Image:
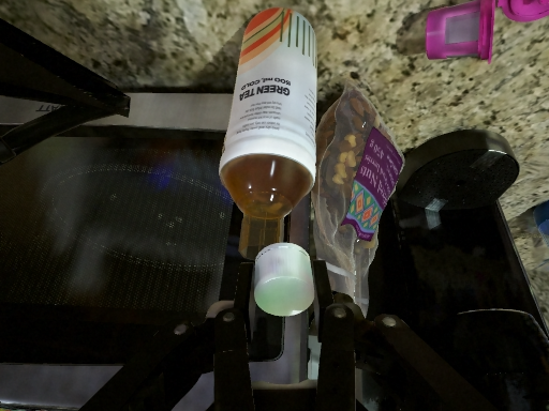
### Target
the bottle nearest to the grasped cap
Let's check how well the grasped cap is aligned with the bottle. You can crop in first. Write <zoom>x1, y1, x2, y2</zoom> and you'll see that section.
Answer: <zoom>200, 200, 350, 350</zoom>
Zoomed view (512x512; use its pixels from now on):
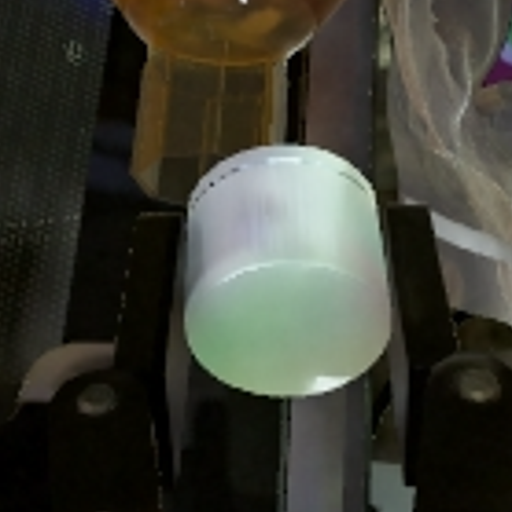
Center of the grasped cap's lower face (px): (281, 214)
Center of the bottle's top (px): (206, 182)
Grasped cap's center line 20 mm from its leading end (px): (282, 313)
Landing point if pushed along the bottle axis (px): (284, 163)
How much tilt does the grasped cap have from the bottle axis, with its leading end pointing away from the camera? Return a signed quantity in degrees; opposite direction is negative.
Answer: 22
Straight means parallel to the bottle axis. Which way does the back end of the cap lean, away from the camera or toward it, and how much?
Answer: Toward the camera, 22 degrees.
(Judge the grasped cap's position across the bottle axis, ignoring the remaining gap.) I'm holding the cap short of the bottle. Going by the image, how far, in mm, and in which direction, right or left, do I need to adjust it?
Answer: 12.7 mm, left
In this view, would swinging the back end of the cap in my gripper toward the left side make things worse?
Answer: No
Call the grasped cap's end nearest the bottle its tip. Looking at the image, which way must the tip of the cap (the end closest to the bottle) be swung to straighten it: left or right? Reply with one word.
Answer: right
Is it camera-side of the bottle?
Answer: Yes.
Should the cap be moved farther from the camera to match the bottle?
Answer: Yes
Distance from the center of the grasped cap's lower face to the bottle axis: 16.1 mm
